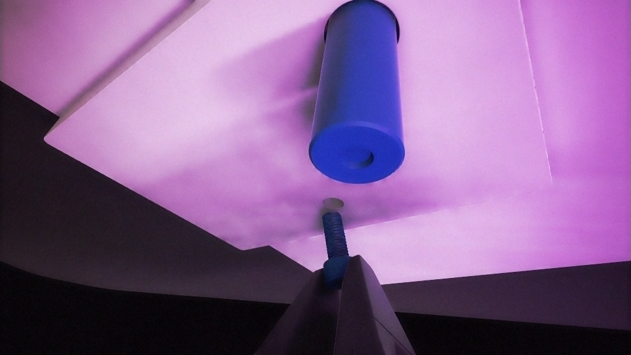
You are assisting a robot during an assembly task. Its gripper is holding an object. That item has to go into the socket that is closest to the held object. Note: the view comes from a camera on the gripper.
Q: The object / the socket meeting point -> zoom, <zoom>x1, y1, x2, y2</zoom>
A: <zoom>270, 150, 390, 270</zoom>
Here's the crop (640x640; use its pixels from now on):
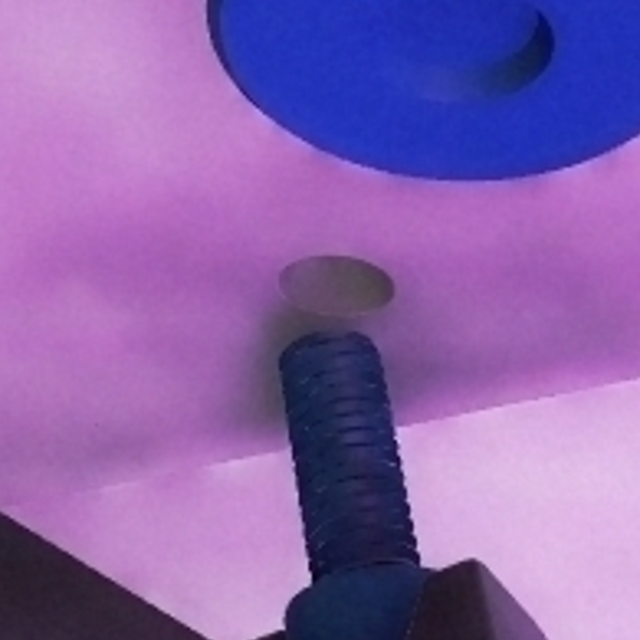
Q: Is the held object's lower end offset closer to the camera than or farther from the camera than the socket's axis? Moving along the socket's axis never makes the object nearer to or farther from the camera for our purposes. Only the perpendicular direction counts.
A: Farther
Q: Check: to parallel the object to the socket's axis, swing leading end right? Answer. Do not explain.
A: Yes
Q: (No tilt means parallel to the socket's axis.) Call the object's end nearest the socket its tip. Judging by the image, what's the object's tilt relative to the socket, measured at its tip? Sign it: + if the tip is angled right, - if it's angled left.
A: -13°
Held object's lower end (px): [329, 356]
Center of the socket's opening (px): [335, 288]
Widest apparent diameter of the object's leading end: 103 px
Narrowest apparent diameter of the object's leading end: 53 px
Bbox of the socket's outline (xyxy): [279, 257, 393, 317]
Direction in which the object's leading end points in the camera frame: [-0.12, -0.78, 0.62]
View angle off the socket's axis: 59°
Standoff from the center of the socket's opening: 5 mm
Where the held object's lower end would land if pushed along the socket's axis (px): [334, 299]
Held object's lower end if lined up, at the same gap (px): [330, 346]
